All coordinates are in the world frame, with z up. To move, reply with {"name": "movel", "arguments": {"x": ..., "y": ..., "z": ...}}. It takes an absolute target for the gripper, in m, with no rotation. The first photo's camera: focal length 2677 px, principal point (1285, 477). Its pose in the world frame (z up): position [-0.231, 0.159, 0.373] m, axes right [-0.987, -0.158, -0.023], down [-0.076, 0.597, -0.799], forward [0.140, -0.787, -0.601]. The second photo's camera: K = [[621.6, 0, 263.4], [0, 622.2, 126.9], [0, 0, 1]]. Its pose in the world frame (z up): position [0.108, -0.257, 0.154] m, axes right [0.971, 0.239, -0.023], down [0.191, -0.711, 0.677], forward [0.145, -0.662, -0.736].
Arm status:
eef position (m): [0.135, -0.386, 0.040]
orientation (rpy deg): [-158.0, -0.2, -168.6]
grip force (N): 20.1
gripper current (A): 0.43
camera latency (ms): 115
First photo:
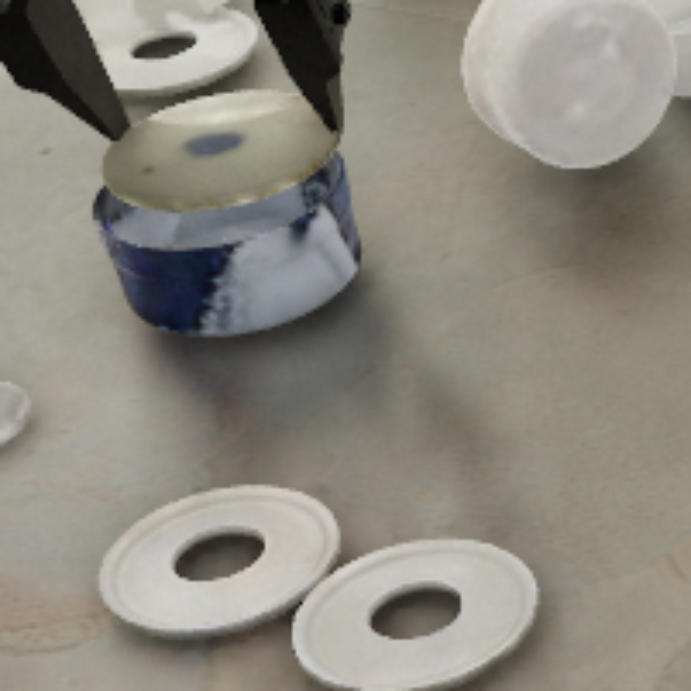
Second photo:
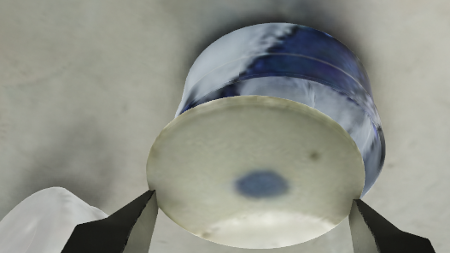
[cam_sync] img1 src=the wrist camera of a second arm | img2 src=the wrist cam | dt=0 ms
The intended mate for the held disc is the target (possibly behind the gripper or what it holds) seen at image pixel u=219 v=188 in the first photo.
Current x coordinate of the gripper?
0.135
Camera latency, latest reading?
115 ms
